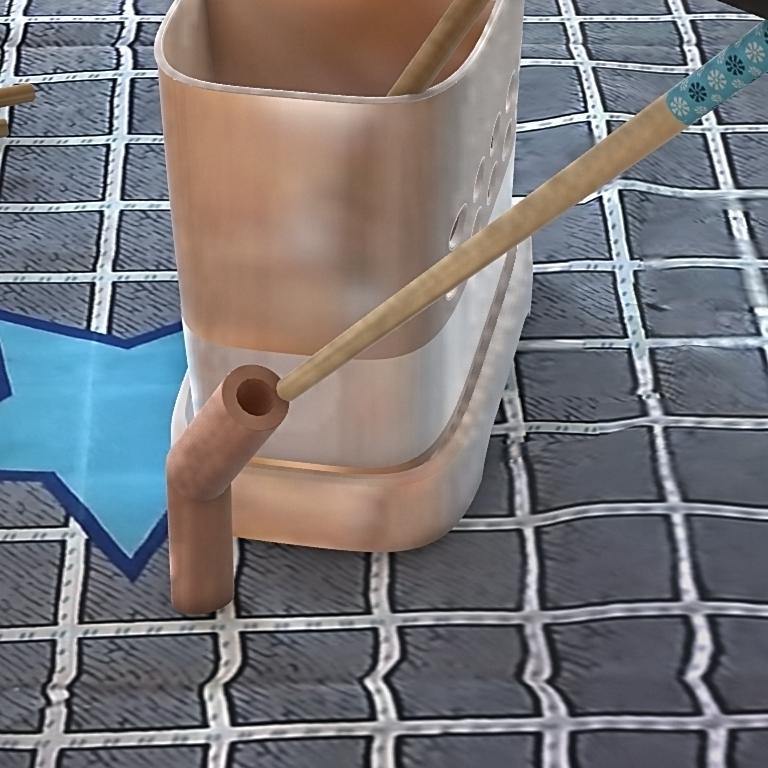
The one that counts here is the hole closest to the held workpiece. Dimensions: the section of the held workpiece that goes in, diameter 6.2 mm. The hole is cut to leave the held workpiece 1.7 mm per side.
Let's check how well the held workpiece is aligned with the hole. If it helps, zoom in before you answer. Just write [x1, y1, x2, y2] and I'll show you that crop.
[200, 310, 350, 460]
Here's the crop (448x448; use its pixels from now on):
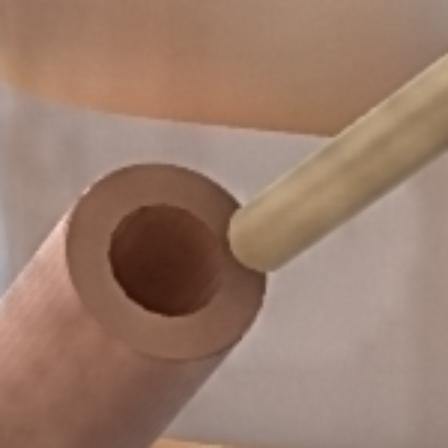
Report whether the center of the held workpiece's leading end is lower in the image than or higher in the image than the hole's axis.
higher
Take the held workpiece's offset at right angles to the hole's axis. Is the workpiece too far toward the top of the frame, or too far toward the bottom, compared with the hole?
Too far toward the top
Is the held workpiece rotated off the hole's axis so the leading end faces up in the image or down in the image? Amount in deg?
0.2° up
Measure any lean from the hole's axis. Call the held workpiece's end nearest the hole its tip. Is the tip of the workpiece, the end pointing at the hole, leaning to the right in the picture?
No
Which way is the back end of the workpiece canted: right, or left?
It's canted right.
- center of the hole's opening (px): [166, 260]
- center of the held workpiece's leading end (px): [254, 242]
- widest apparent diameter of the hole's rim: 122 px
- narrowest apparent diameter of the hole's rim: 105 px
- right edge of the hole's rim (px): [225, 268]
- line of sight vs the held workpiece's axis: 36.5°
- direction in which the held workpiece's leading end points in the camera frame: [-0.51, 0.35, 0.79]
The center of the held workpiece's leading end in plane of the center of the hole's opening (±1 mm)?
yes
